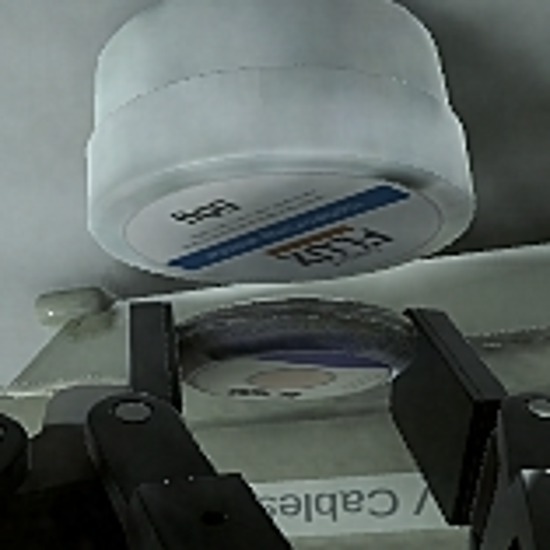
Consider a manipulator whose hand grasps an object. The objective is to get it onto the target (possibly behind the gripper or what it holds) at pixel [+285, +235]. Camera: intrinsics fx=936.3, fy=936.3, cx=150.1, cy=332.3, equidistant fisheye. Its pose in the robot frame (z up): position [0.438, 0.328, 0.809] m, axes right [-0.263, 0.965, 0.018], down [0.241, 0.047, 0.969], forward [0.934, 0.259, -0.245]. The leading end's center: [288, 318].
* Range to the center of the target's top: 14.3 cm
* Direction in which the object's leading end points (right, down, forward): [0.00, -0.96, 0.28]
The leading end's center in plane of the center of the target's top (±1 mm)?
No
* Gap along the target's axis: 8 mm
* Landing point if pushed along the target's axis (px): [286, 275]
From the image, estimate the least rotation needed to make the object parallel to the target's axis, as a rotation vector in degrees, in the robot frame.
[-2, 2, 0]
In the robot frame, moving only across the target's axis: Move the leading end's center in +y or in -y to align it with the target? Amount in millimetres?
-y, 8 mm
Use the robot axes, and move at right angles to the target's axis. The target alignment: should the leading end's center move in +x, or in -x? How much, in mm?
-x, 19 mm
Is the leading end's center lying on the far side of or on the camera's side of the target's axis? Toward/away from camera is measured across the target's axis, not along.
Far side
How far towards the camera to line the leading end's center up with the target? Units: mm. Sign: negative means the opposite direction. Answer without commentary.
21
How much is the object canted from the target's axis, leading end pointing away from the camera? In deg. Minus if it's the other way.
2
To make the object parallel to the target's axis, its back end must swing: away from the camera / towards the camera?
Away
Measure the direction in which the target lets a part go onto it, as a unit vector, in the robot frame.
[0.00, 0.00, -1.00]
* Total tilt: 2°
